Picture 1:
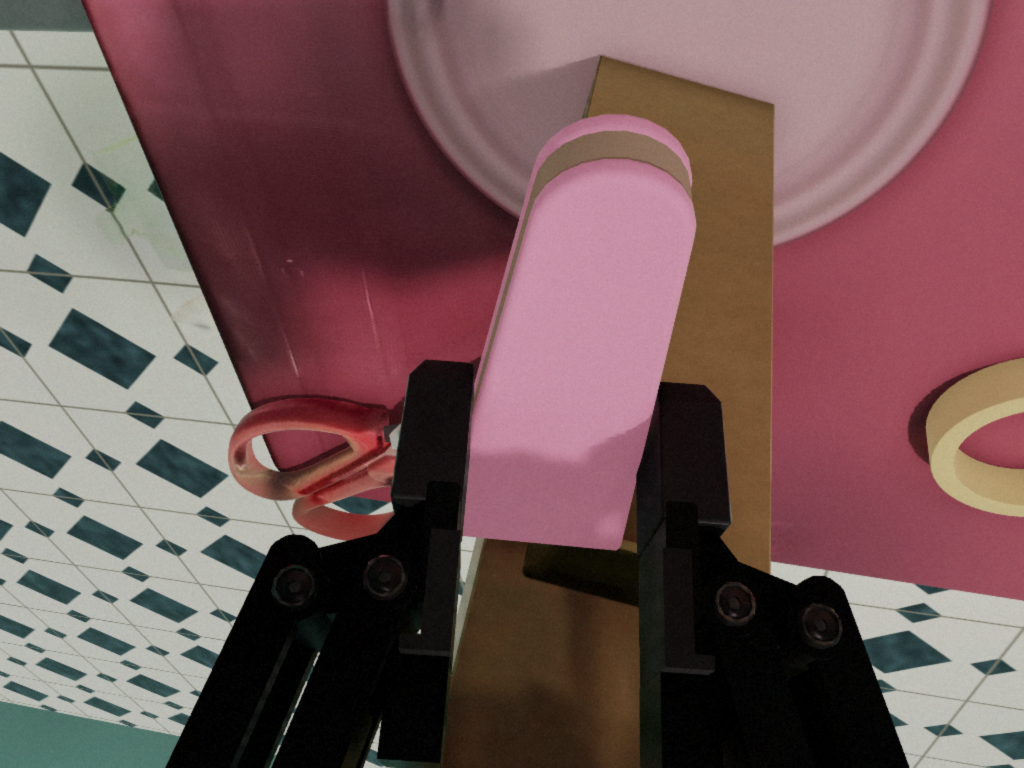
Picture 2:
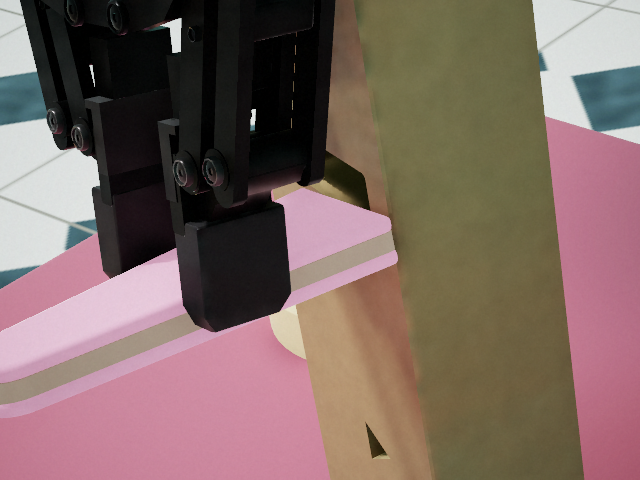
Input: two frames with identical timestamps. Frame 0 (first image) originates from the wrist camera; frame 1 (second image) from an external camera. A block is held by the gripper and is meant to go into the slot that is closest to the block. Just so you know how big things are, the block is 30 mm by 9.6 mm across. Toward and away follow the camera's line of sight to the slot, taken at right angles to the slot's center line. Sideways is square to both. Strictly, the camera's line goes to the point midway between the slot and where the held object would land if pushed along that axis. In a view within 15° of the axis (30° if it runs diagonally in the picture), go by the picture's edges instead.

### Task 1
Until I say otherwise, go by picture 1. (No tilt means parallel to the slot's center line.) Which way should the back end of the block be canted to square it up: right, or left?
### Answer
It should be canted right.
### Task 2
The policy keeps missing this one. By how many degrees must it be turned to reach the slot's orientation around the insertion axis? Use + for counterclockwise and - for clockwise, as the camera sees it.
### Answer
-8°
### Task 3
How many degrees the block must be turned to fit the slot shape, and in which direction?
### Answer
8° clockwise
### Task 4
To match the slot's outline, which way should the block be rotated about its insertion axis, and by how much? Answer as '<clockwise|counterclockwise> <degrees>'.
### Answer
clockwise 8
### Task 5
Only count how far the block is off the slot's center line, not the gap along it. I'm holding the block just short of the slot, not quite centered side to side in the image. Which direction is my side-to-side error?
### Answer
Leftward.
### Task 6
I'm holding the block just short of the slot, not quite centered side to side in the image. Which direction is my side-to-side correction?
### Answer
Rightward.
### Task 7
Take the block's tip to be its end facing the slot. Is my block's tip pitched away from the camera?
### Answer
Yes.
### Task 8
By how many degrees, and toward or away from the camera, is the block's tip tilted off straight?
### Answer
4 degrees, away from the camera.
